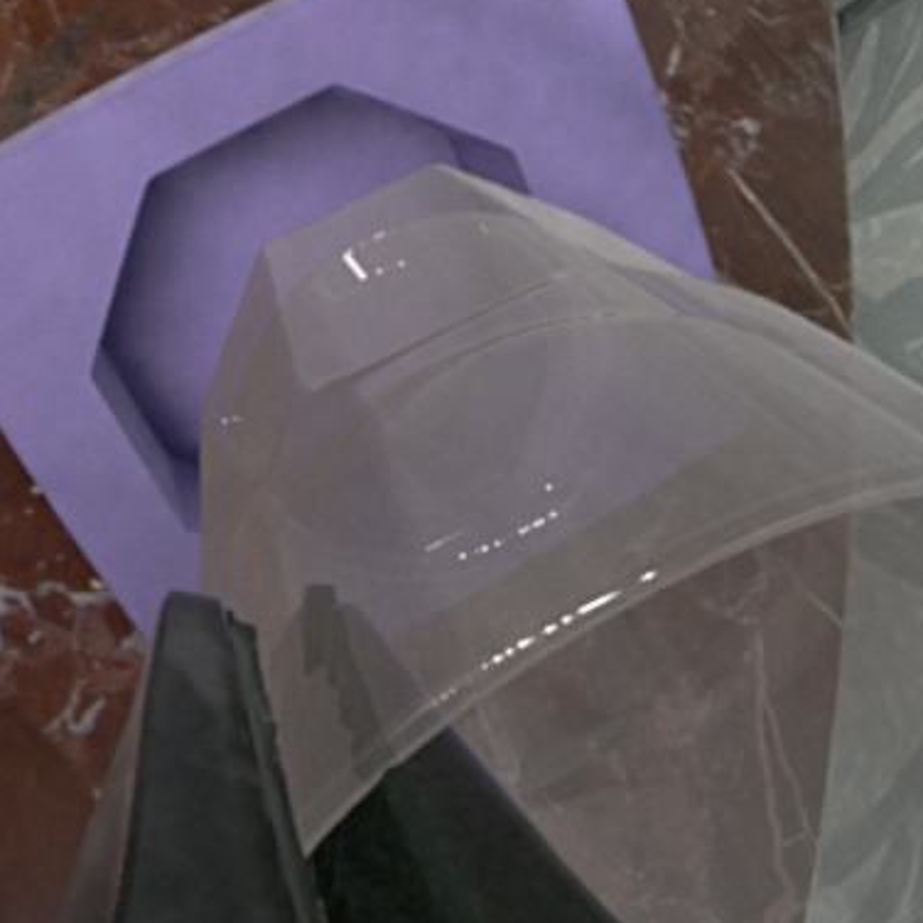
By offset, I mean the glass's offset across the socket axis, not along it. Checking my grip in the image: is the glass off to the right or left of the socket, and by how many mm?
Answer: Right, 10 mm
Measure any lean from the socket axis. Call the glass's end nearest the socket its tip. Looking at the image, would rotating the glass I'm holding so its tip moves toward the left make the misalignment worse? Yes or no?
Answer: No
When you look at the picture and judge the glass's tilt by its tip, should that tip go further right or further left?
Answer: The tip should go further left.
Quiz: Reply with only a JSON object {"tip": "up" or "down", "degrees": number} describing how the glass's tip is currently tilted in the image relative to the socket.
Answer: {"tip": "up", "degrees": 9}
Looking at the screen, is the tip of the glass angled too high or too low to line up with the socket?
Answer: Too high
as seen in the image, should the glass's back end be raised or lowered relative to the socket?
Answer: it should be raised.
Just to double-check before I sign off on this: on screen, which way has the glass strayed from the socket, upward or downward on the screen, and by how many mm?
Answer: Downward, 5 mm
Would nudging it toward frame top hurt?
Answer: No
